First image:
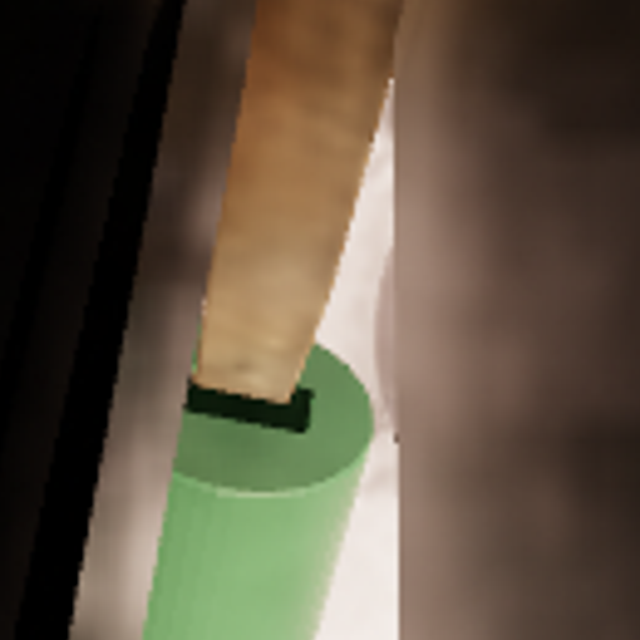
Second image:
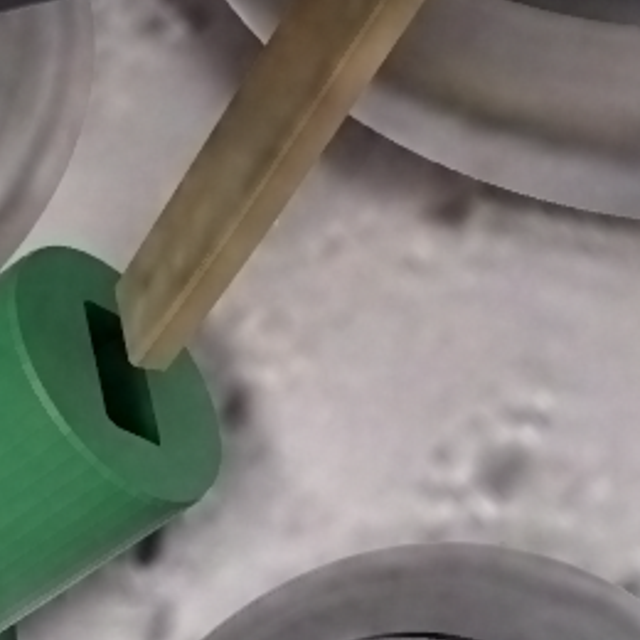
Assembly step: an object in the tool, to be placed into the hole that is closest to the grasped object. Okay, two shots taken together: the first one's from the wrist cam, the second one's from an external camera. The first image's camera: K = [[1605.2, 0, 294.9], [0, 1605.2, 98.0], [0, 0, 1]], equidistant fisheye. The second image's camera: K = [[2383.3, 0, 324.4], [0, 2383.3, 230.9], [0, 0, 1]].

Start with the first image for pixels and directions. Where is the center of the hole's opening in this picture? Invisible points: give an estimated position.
[242, 398]
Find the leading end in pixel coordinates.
[244, 379]
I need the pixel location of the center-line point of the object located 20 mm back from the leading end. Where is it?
[272, 242]
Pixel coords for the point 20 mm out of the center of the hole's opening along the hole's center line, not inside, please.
[284, 192]
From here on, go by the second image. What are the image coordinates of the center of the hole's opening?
[121, 371]
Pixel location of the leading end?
[139, 326]
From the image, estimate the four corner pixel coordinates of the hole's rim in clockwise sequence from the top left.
[82, 296], [134, 323], [162, 447], [107, 421]
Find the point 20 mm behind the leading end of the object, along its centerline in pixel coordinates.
[262, 139]
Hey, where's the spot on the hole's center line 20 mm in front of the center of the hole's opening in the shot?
[332, 224]
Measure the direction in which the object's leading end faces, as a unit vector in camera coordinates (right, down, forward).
[-0.45, 0.64, 0.62]
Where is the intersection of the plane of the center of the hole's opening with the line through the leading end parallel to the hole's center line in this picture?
[97, 356]
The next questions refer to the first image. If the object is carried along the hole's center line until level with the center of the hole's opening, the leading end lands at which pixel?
[236, 418]
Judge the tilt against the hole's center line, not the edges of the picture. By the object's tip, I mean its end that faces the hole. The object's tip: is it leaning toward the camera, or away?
away
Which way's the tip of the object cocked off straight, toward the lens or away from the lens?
Away
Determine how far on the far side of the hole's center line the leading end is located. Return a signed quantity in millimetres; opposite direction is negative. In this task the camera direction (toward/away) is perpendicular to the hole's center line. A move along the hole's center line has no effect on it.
-2.6
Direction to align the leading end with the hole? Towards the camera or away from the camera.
Away
